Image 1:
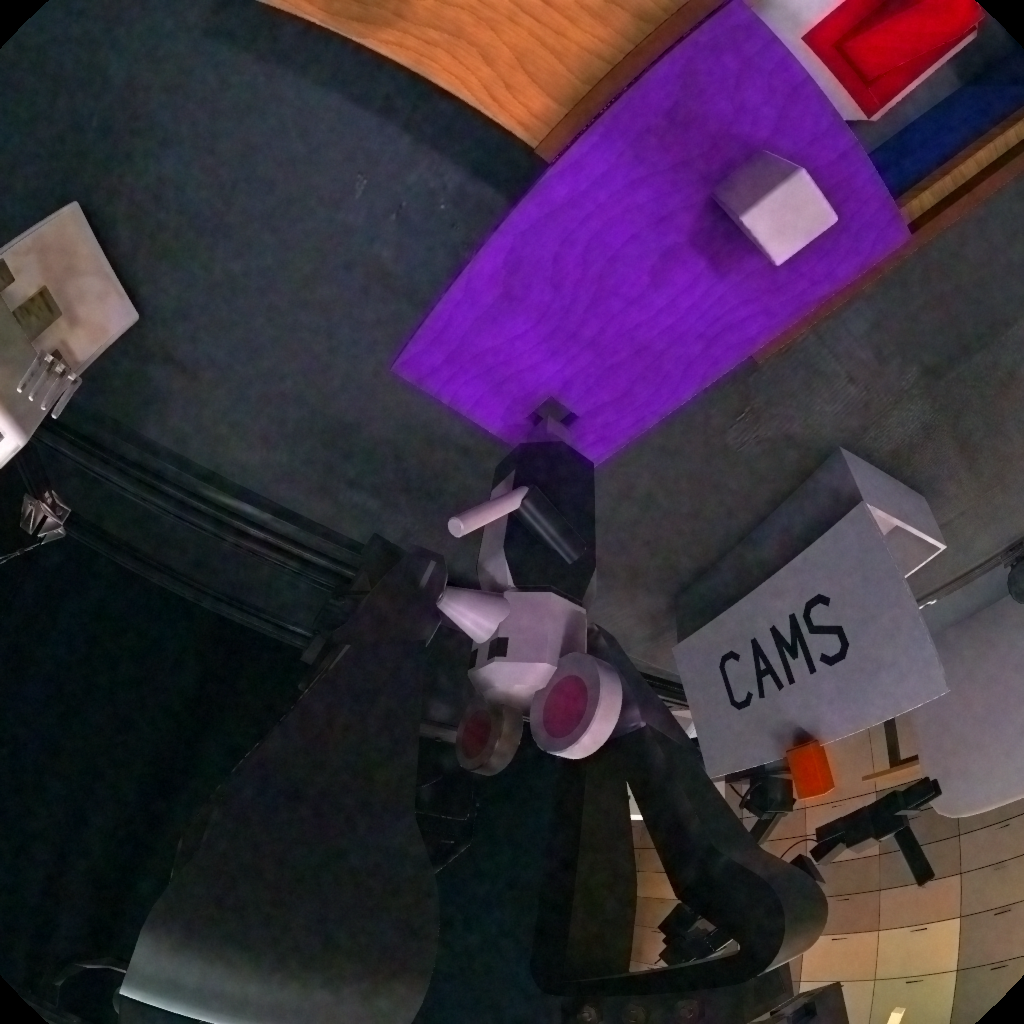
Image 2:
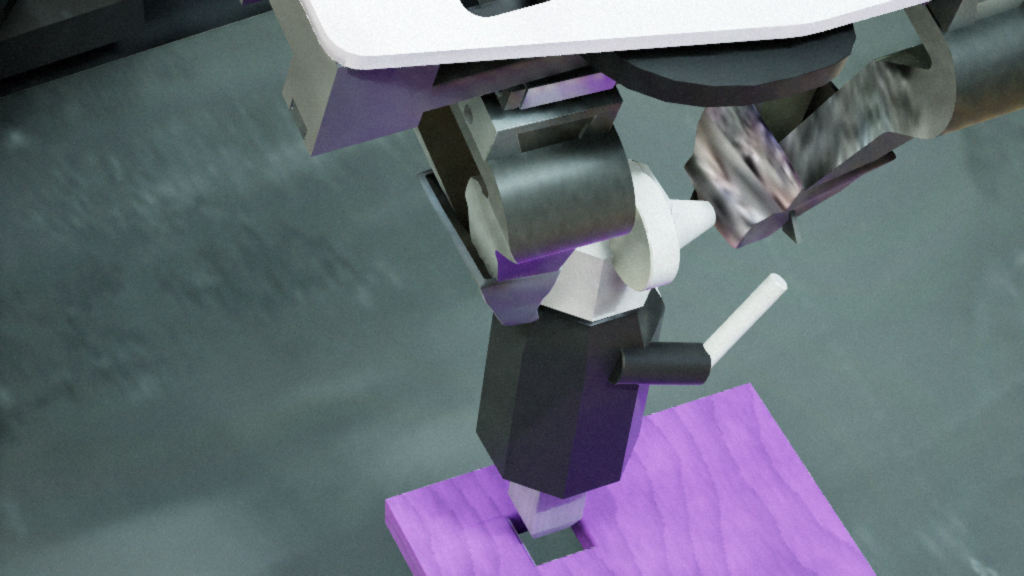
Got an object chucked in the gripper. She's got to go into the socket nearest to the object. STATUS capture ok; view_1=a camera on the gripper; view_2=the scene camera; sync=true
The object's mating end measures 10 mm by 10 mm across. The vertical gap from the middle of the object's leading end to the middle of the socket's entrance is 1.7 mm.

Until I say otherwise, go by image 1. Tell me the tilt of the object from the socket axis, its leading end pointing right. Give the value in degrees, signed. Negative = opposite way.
-0.3
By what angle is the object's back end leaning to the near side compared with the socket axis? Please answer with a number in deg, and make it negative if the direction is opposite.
4.3
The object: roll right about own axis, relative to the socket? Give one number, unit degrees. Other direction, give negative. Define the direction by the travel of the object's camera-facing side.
-1.7
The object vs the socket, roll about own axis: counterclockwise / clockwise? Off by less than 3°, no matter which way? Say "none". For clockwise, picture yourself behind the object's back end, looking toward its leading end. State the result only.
none
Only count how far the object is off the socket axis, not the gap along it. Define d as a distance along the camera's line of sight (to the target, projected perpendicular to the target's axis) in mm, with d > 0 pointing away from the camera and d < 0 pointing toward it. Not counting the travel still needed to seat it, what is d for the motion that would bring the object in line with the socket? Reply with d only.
-2.1
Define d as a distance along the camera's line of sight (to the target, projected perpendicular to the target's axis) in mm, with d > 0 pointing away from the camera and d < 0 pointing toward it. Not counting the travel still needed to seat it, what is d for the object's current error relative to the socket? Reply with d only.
2.1
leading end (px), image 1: (550, 426)
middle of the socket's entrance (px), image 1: (551, 418)
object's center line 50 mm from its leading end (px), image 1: (540, 554)
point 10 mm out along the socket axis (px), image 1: (550, 439)
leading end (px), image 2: (542, 518)
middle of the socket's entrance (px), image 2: (552, 530)
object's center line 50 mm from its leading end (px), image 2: (574, 336)
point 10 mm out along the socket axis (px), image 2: (554, 494)
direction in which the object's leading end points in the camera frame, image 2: [-0.10, 0.65, 0.75]
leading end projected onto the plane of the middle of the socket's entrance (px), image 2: (542, 524)
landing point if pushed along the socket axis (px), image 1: (550, 423)
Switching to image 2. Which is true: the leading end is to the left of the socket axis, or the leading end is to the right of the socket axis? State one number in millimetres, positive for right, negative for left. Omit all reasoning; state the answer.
-1.8
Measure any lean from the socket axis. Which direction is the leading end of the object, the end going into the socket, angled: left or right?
left
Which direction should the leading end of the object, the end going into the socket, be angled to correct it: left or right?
right
